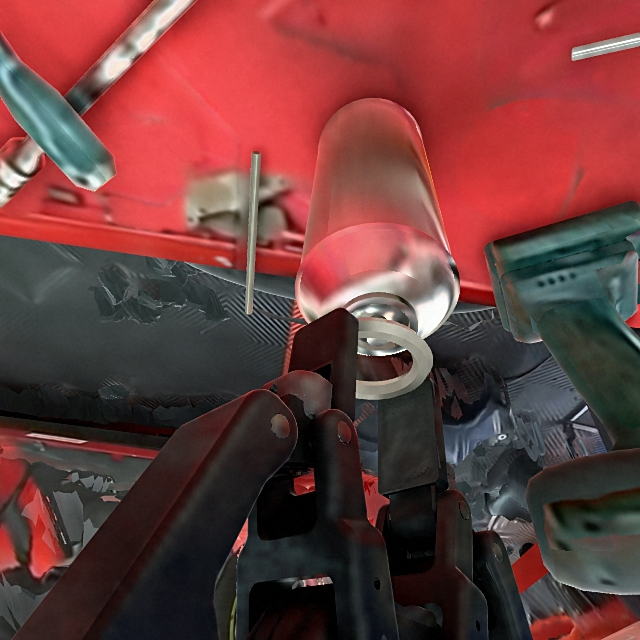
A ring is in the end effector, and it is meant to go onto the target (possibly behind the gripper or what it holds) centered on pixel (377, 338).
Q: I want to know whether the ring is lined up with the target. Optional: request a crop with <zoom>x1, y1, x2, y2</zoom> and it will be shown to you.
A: <zoom>290, 270, 460, 440</zoom>
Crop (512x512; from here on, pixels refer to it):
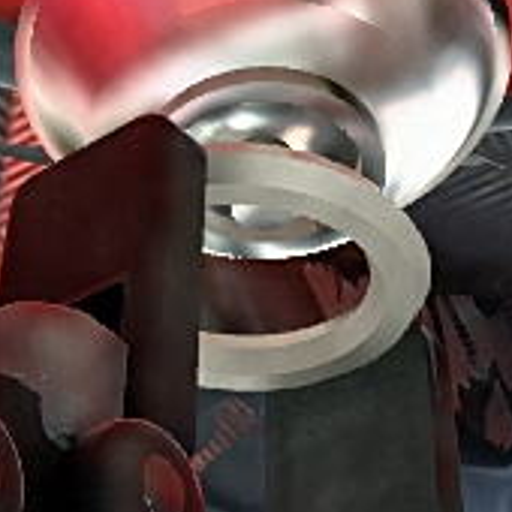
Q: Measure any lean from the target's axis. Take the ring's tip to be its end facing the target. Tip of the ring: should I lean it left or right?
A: Left.
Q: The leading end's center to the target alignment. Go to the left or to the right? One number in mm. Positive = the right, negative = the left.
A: 3.1
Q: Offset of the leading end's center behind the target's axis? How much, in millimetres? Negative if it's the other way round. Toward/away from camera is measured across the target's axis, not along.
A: -5.6
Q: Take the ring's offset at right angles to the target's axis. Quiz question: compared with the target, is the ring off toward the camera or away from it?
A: Toward it
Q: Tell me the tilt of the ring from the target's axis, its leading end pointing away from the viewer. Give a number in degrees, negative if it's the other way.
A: -6
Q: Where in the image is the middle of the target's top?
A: (264, 207)
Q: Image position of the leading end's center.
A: (239, 255)
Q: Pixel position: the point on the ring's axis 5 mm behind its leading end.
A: (237, 292)
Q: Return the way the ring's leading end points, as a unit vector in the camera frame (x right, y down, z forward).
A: [0.10, -0.75, 0.65]
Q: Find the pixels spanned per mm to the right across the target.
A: 8.4
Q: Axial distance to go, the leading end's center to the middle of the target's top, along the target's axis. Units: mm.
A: 13.2 mm
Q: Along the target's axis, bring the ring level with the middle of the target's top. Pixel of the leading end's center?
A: (237, 174)
